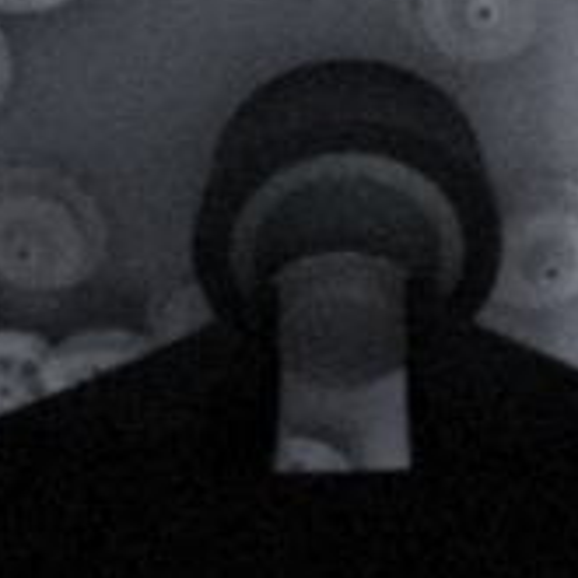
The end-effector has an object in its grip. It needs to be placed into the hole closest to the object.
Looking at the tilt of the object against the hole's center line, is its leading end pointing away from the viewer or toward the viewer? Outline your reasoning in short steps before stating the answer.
If it were straight, the object would be seen about 34° from end-on
It's seen about 42° from end-on
Its rear end leans 42 - 34 = 8° away from the viewer, so its leading end points toward the viewer
So: Toward

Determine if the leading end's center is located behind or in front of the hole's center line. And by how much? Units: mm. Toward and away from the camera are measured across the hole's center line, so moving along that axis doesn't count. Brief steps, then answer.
Leading end at [343, 314], hole at [346, 257]
Gap along the axis ≈ 7.0 mm
Pushed straight in, it lands at [343, 291]
Its miss has a component of 34.3 px away from the viewer
Scale that way ≈ 4.99 px/mm
Offset = 34.3 / 4.99 = 6.9 mm
So: 6.9 mm behind

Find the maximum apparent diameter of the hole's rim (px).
188

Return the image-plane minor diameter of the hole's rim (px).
157

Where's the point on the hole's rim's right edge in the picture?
[441, 256]

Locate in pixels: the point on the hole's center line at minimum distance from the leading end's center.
[346, 279]
